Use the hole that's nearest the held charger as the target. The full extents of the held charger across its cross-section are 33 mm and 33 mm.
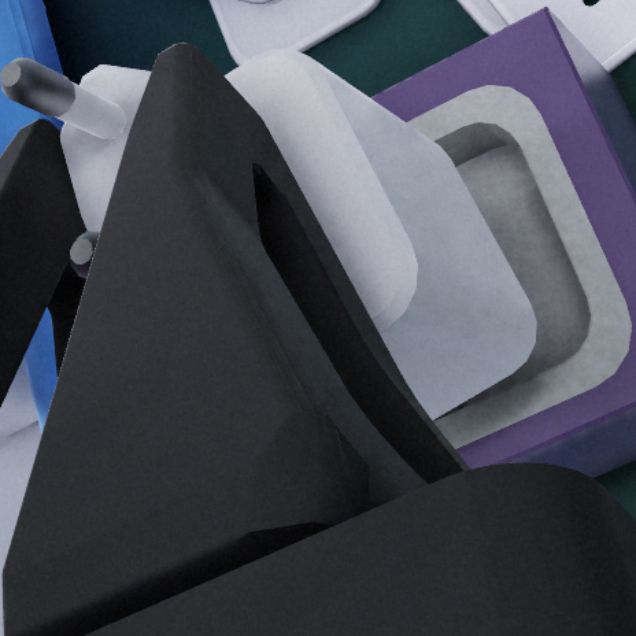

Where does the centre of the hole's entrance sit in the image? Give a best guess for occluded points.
(437, 275)
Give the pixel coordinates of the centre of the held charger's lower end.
(381, 297)
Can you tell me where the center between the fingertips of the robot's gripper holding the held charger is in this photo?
(139, 122)
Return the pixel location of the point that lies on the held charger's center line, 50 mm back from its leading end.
(204, 225)
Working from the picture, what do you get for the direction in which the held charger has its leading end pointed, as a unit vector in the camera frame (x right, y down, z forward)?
[0.43, 0.33, 0.84]
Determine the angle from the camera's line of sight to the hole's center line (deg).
22.5°
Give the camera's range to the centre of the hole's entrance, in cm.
22.7 cm
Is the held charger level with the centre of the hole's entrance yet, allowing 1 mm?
No
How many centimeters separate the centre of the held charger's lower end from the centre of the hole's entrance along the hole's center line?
1.68 cm
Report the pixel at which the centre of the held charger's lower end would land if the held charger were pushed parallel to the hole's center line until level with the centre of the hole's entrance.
(428, 318)
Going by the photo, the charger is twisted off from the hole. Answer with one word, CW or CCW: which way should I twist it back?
CW
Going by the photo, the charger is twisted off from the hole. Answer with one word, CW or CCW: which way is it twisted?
CCW
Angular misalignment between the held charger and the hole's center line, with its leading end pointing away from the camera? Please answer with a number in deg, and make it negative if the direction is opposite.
+1.5
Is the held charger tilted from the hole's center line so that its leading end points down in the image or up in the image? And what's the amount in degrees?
Up, 0.5°
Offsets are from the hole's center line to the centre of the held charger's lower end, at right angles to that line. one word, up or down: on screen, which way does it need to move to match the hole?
up
